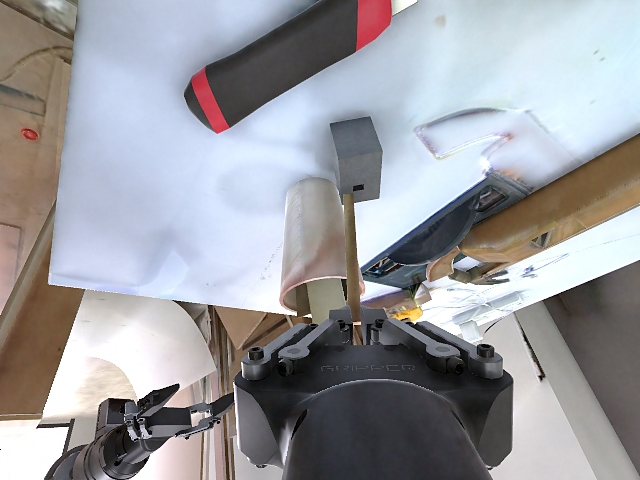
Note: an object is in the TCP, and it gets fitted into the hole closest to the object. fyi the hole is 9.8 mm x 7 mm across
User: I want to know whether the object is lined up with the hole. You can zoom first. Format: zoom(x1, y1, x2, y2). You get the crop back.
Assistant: zoom(300, 160, 400, 260)
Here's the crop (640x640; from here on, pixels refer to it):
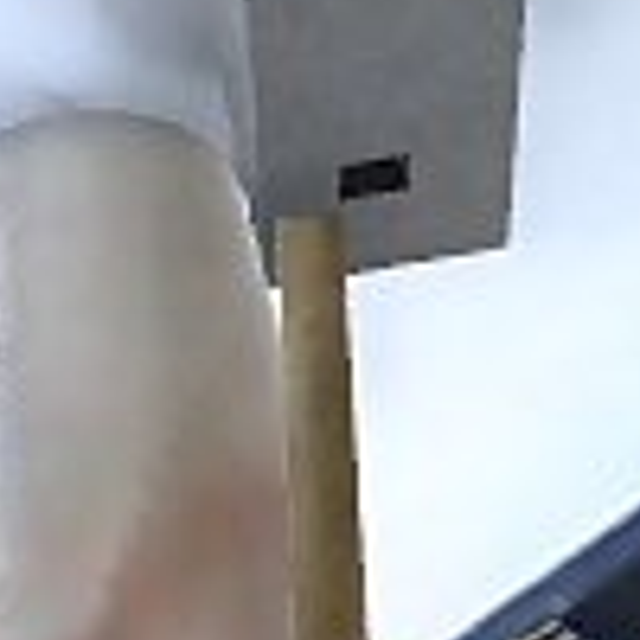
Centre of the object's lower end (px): x=309, y=229
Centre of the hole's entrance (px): x=374, y=177
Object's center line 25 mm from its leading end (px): x=317, y=380
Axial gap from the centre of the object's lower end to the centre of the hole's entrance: 8.9 mm
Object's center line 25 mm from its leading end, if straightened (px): x=345, y=377

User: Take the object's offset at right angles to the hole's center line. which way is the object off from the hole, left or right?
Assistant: left

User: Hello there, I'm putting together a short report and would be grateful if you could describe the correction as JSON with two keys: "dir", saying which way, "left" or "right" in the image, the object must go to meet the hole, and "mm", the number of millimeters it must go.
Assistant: {"dir": "right", "mm": 10.2}

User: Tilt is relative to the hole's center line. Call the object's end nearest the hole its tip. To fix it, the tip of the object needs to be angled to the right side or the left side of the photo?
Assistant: It needs to be angled to the left side.

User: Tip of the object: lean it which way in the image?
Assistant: Left

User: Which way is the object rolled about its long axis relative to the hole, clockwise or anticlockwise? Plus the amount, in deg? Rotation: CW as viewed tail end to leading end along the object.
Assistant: Can't tell exactly from this view: probably between 10° clockwise and 26° anticlockwise. A closer look or another angle would help.

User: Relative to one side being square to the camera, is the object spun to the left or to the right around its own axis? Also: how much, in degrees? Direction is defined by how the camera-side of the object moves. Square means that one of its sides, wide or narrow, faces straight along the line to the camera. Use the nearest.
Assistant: Hard to tell from this view: probably between 11° left and 24° right. A closer look or another angle would help.
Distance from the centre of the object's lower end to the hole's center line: 10.9 mm
